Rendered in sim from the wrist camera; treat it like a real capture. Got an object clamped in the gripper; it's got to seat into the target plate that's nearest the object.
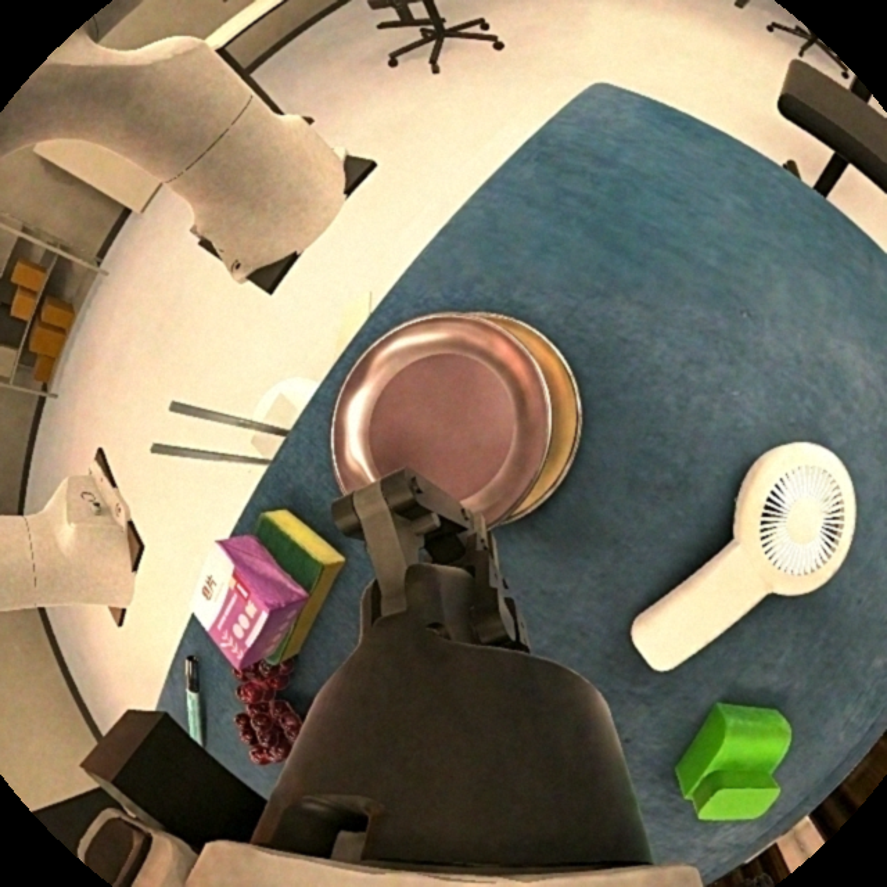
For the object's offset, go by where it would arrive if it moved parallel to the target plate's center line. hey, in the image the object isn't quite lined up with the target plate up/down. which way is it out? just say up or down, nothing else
down

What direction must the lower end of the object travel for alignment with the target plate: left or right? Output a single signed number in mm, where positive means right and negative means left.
+16.2

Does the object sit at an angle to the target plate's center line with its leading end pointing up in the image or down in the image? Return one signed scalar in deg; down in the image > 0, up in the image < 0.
+3

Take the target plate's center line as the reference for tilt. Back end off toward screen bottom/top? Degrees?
Toward screen top, 3°

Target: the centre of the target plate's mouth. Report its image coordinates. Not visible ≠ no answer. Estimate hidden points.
[466, 415]

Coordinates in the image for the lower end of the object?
[436, 426]

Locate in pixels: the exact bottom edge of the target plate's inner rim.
[466, 525]

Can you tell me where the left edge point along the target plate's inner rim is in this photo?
[369, 421]

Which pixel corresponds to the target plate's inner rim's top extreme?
[464, 316]

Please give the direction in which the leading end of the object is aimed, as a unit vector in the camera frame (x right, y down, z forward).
[0.35, 0.16, 0.92]

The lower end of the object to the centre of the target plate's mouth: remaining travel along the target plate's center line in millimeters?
Hard to tell at this size: probably 0 to 20 mm. A closer look would help.

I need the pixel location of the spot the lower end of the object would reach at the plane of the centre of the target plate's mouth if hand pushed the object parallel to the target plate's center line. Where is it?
[441, 429]

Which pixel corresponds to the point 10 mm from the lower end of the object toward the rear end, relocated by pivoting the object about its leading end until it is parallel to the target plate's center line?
[431, 424]
